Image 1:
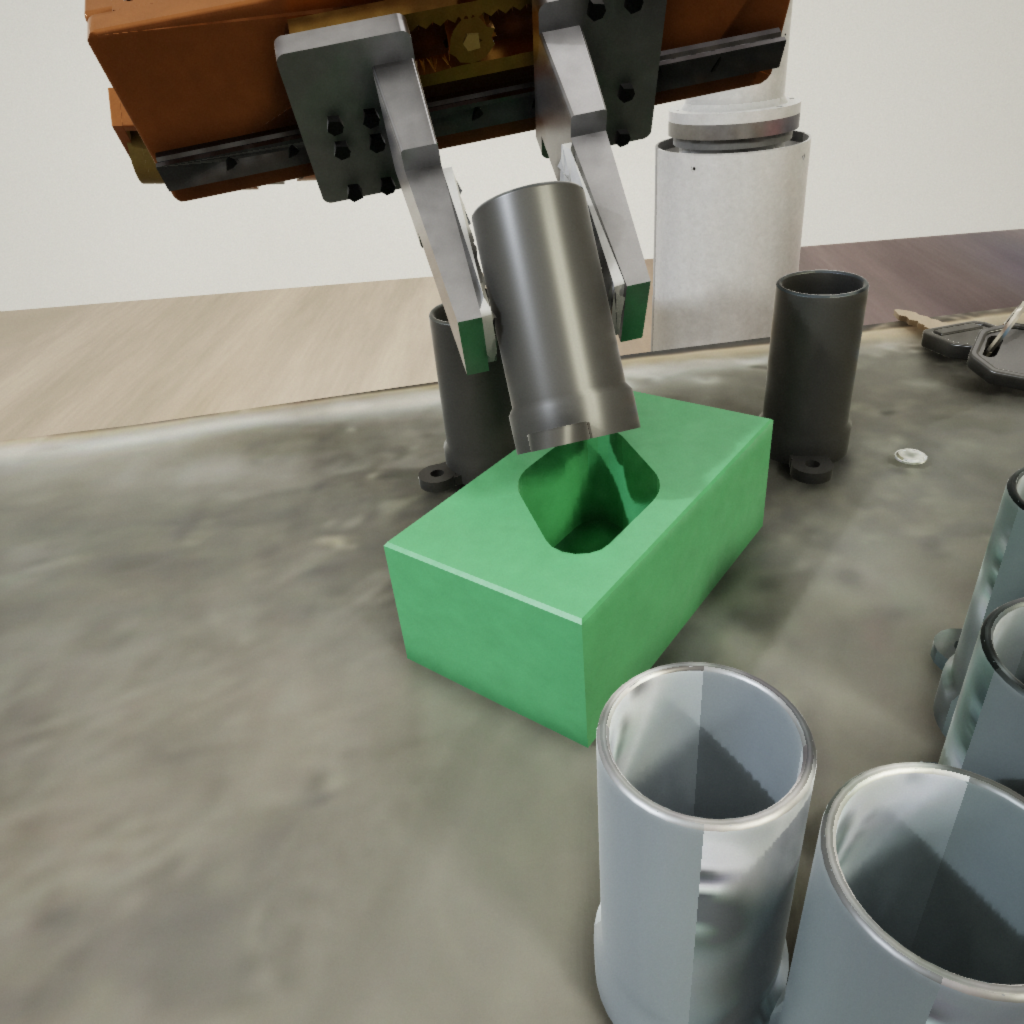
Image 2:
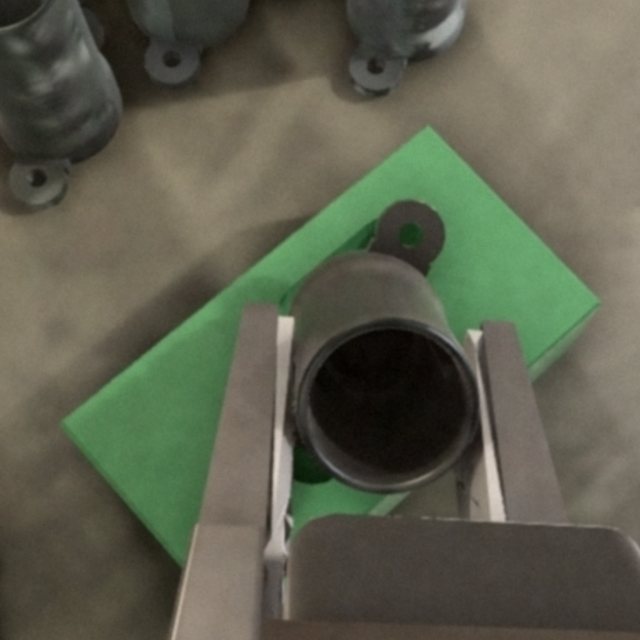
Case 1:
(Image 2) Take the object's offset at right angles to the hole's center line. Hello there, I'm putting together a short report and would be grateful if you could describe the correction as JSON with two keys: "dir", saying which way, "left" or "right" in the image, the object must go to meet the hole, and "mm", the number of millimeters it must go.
{"dir": "left", "mm": 1.6}
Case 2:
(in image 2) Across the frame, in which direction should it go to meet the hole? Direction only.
left
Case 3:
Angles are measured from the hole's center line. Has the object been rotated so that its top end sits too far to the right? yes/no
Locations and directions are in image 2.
yes
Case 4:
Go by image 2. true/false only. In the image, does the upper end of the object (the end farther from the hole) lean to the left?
false
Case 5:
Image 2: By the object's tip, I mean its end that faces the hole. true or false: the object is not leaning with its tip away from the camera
false
